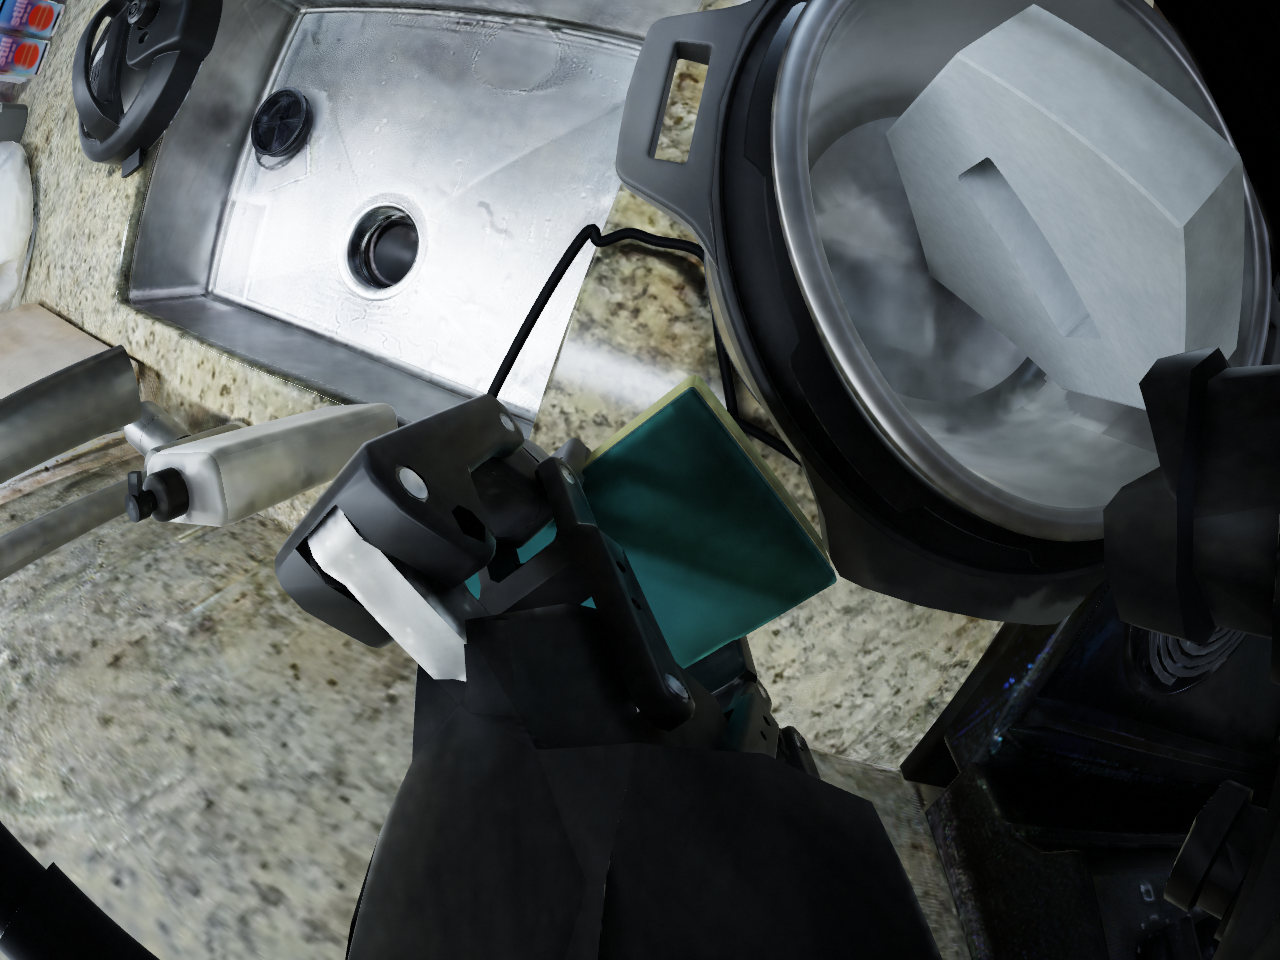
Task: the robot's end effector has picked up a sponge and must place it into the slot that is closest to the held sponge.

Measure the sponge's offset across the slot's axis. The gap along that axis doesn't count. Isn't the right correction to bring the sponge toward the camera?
No

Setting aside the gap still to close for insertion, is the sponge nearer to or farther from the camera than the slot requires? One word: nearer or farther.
nearer

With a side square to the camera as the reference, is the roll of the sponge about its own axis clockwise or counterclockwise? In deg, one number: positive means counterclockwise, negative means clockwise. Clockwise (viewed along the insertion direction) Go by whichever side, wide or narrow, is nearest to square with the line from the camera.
-21

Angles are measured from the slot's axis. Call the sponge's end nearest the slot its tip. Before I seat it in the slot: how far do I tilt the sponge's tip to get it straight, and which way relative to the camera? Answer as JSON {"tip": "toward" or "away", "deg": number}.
{"tip": "away", "deg": 4}

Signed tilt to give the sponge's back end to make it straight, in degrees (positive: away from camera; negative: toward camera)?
-4°

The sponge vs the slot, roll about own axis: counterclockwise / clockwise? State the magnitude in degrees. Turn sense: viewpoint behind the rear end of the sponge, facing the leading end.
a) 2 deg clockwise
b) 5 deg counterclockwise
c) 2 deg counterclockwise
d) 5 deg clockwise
d

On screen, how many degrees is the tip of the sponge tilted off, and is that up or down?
4°, down

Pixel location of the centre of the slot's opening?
(1031, 253)

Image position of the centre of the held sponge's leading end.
(770, 473)

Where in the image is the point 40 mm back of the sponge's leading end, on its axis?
(659, 548)

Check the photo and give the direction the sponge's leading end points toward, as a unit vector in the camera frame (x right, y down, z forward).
[0.76, -0.56, -0.34]

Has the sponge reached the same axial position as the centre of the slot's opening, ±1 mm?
no

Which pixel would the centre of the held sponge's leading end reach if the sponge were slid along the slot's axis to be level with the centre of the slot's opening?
(1059, 229)

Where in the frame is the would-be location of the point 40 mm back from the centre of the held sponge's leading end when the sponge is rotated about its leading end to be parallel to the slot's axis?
(661, 557)

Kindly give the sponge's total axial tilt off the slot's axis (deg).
5 deg
